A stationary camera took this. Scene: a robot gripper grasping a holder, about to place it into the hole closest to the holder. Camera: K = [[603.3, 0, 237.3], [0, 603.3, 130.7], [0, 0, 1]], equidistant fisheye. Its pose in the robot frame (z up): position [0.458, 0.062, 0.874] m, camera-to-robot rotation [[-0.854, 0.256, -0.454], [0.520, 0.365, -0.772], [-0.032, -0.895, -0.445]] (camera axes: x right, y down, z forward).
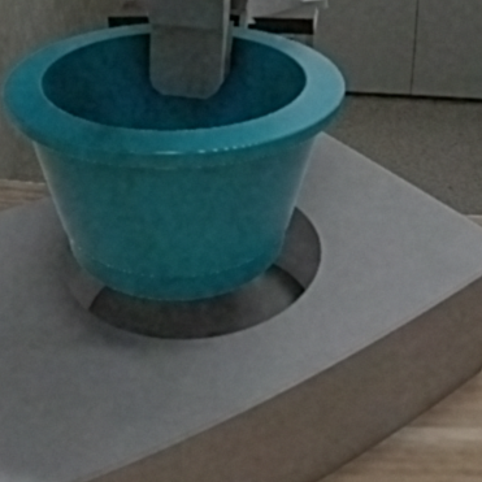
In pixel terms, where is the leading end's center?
(176, 228)
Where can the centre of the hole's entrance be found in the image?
(191, 246)
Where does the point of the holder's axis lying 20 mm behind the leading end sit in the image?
(174, 159)
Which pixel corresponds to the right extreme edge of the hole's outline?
(317, 233)
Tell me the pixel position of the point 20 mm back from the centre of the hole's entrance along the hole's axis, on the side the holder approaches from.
(185, 178)
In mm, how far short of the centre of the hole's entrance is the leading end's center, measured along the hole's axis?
3 mm
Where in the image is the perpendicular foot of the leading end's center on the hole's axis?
(190, 236)
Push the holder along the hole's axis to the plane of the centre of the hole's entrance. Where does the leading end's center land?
(177, 238)
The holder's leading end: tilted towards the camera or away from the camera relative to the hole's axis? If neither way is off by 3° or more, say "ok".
ok
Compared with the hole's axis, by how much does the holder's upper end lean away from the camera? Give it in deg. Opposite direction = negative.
-1
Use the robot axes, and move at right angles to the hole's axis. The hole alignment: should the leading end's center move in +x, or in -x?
-x
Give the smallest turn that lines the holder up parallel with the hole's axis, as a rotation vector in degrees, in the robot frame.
[2, 3, 0]
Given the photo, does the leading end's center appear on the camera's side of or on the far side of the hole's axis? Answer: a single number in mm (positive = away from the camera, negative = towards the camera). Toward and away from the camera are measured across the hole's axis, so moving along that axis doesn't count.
4
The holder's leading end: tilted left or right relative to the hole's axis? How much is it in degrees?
4° left
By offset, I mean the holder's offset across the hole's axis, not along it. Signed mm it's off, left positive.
3 mm
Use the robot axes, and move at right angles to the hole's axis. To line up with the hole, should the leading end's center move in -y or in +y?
+y
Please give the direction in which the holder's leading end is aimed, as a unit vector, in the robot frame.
[0.05, -0.04, -1.00]
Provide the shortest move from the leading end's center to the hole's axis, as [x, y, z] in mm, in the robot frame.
[-1.4, 5.2, 0.0]
